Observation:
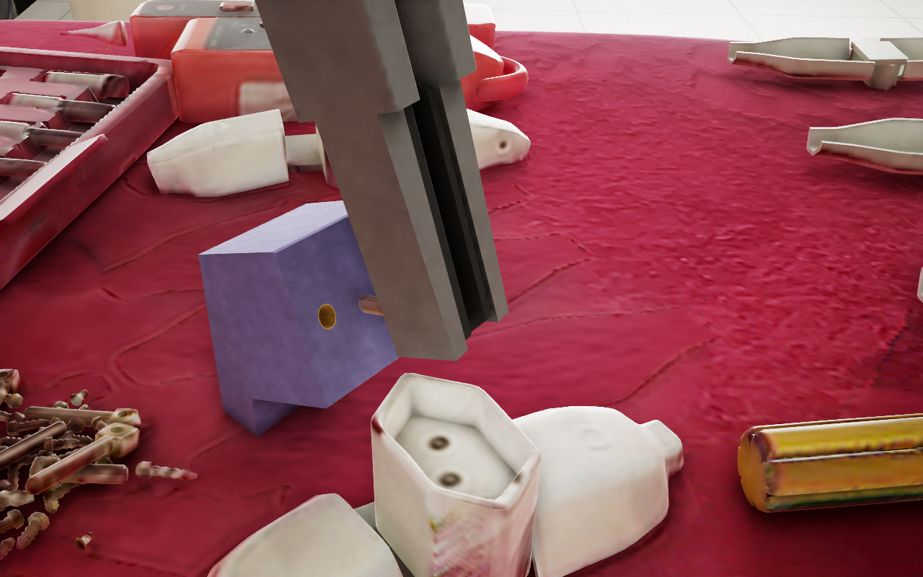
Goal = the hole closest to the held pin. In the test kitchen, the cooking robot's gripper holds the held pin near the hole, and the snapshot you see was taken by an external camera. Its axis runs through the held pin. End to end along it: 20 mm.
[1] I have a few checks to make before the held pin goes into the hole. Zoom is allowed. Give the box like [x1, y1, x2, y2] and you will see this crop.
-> [270, 250, 380, 360]
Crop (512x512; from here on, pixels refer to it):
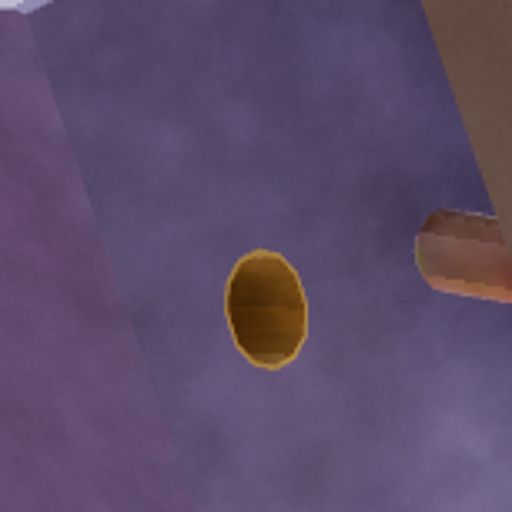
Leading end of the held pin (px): [431, 248]
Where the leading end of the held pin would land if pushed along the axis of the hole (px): [398, 247]

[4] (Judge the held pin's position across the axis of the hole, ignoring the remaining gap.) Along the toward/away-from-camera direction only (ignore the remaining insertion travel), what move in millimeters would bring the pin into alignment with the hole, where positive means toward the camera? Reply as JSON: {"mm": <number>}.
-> {"mm": 7}

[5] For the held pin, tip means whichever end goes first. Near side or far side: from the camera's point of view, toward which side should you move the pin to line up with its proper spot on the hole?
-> Near side
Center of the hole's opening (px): [266, 309]
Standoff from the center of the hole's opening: 2 mm

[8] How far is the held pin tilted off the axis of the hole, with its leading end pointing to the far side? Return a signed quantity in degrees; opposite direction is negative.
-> -2
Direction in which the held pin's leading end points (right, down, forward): [-0.78, -0.08, 0.62]
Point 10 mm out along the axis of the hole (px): [429, 315]
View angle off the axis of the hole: 41°
